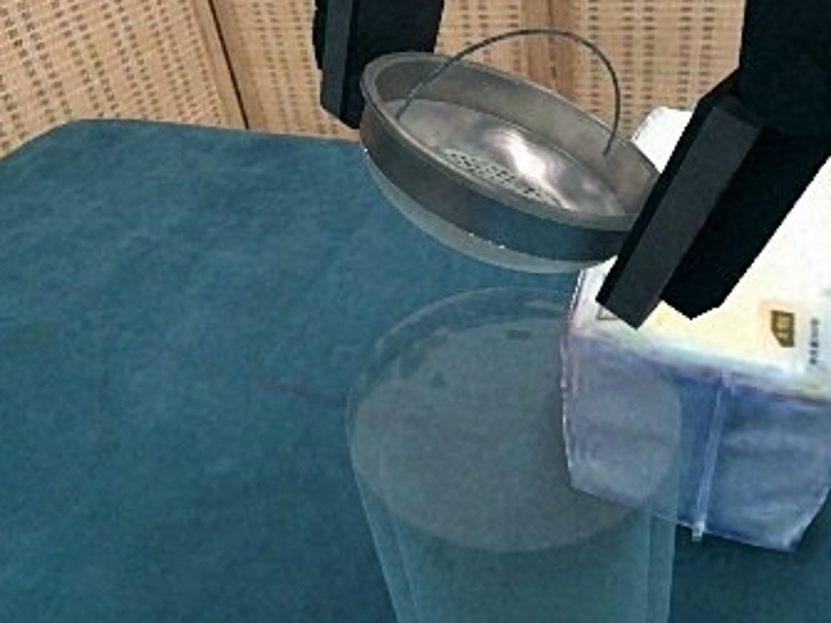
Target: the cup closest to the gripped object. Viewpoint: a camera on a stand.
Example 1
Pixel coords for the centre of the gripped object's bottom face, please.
[481, 203]

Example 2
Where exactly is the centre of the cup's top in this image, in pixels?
[505, 393]

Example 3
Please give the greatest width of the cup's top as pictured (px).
337

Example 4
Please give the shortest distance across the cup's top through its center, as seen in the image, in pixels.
265

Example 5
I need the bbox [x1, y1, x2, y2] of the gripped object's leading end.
[369, 141, 590, 280]

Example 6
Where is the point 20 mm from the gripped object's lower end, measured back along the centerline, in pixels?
[530, 98]

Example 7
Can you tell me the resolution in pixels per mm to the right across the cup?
5.0

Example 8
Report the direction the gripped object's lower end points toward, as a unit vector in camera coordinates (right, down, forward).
[-0.33, 0.82, 0.47]

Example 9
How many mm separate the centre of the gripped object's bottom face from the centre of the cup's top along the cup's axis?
46.6 mm

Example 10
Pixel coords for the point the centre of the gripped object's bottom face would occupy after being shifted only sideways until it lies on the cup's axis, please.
[484, 203]

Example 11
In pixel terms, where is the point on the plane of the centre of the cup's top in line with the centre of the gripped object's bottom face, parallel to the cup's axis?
[503, 393]

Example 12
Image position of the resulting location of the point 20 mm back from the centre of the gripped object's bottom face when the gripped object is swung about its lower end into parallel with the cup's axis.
[469, 95]

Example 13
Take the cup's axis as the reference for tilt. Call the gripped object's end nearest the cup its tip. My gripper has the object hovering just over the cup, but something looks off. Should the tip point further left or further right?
Further right.

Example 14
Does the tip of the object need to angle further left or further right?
Further right

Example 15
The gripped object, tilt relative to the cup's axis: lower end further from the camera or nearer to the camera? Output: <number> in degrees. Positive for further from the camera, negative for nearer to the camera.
-4

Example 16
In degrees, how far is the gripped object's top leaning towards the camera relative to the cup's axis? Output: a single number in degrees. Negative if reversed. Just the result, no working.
-4

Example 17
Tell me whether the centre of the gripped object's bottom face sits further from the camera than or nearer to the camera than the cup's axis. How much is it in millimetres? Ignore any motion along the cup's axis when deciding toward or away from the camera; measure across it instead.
0.1 mm further
